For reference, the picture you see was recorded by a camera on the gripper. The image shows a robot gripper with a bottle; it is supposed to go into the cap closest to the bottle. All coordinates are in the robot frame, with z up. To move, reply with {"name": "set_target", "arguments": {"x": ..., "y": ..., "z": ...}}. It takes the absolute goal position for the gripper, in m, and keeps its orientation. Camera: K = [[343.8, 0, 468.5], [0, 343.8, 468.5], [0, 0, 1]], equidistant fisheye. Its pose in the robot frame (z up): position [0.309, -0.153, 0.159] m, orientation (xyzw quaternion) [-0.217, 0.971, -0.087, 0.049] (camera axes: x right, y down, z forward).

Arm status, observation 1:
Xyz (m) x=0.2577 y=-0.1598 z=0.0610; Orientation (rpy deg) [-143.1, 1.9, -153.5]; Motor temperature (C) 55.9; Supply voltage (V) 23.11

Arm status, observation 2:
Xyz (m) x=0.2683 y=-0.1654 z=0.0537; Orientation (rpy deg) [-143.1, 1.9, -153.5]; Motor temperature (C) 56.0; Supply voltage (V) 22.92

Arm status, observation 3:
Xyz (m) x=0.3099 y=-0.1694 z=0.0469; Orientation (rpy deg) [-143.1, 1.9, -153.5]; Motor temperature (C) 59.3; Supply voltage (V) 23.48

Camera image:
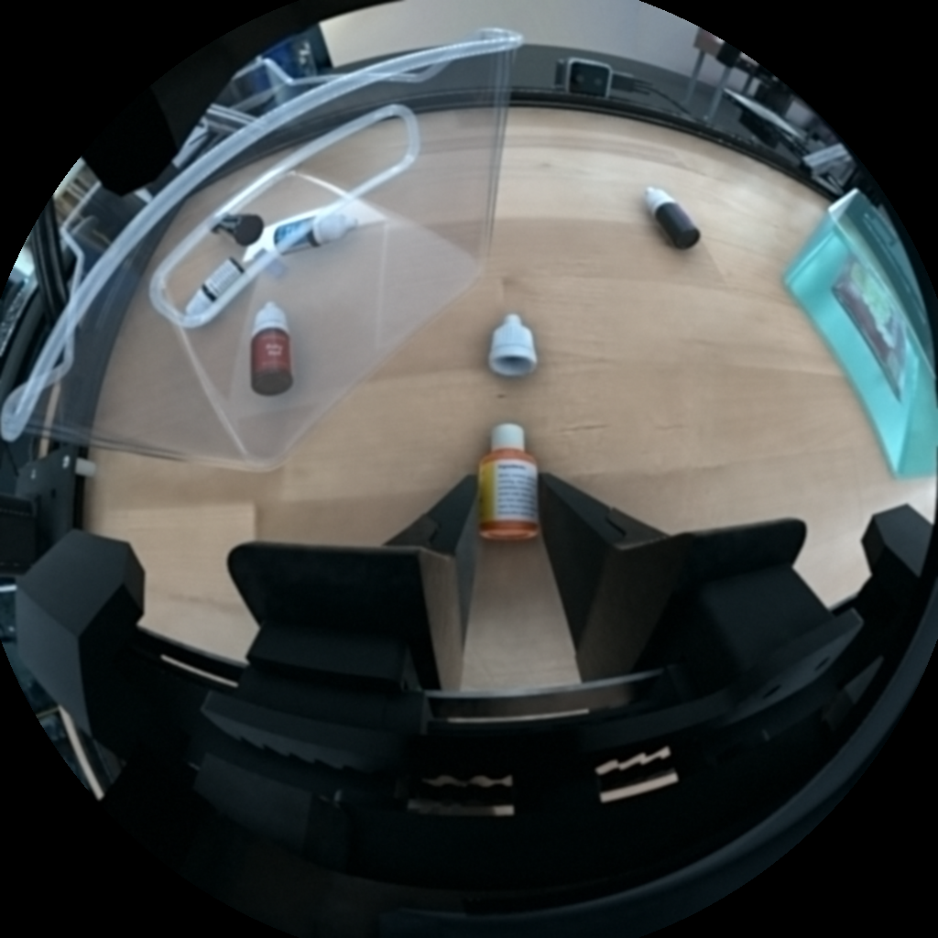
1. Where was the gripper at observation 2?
x=0.2683 y=-0.1654 z=0.0537
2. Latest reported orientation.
[-143.1, 1.9, -153.5]
